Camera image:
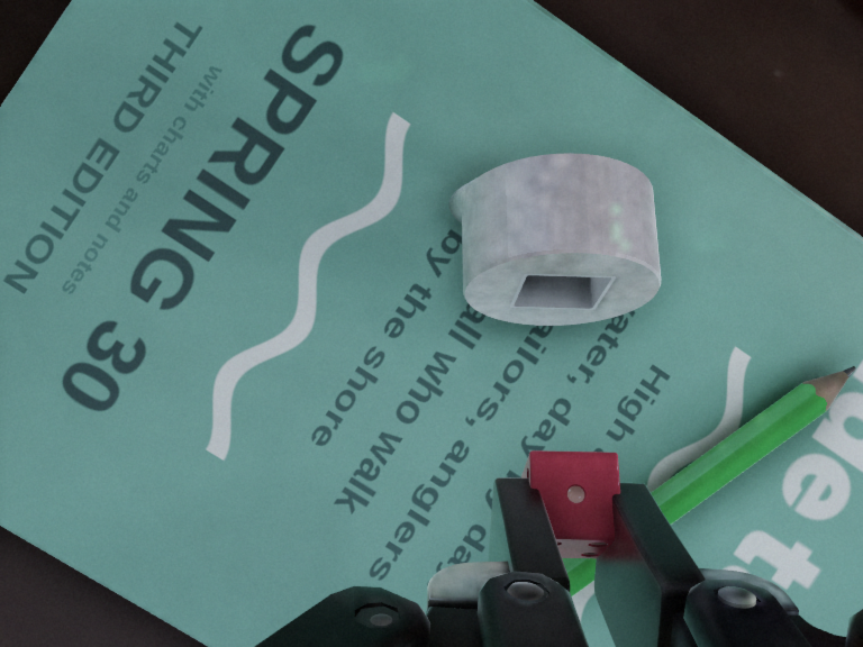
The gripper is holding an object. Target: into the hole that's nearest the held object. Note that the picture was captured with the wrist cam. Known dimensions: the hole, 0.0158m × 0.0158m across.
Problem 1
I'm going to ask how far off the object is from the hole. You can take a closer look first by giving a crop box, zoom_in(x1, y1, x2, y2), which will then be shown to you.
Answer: zoom_in(320, 117, 850, 647)
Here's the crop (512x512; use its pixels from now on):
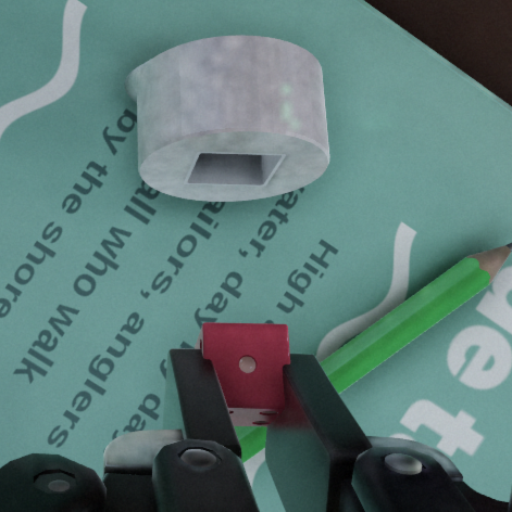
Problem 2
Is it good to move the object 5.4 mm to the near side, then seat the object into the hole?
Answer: Not yet. That move goes the wrong way. Tilt the object's rear end 5.6 degrees to the far side, pivoting on its leading end. Roll it 3.5 degrees clockwise, as seen from its rear end. Move the object 5.4 mm to the far side. Then guide it straight in.
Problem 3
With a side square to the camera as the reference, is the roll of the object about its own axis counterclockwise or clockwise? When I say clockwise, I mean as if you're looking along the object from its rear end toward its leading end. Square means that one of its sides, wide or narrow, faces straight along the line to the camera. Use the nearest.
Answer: clockwise
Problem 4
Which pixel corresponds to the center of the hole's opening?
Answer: x=232, y=169
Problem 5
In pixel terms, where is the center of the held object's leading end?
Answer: x=239, y=335
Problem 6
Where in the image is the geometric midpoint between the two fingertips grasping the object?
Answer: x=236, y=403
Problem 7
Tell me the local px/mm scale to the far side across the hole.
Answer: 1.9
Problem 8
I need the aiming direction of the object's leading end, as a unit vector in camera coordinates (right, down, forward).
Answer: [0.02, -0.90, 0.43]
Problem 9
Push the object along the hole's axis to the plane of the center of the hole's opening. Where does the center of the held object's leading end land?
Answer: x=230, y=159
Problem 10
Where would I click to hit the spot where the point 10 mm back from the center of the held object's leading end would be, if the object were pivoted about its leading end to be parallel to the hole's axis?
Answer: x=242, y=391
